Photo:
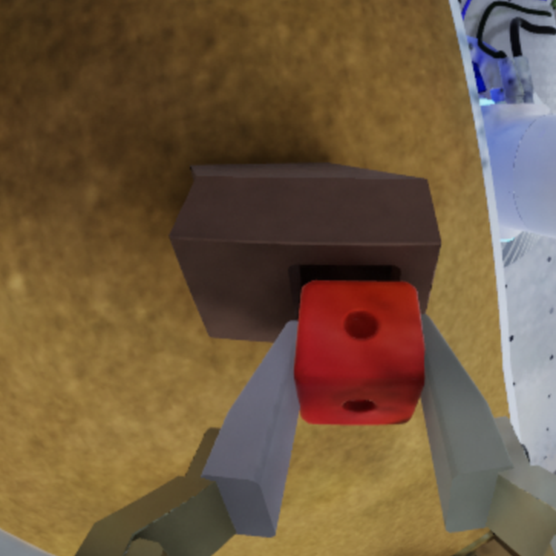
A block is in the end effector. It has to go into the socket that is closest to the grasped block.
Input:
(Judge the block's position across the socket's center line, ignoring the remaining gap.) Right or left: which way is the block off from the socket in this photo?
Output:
It's off to the right.
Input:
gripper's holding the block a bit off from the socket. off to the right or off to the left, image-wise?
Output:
to the right
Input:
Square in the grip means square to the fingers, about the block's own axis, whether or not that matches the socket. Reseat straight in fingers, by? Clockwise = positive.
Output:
-5°
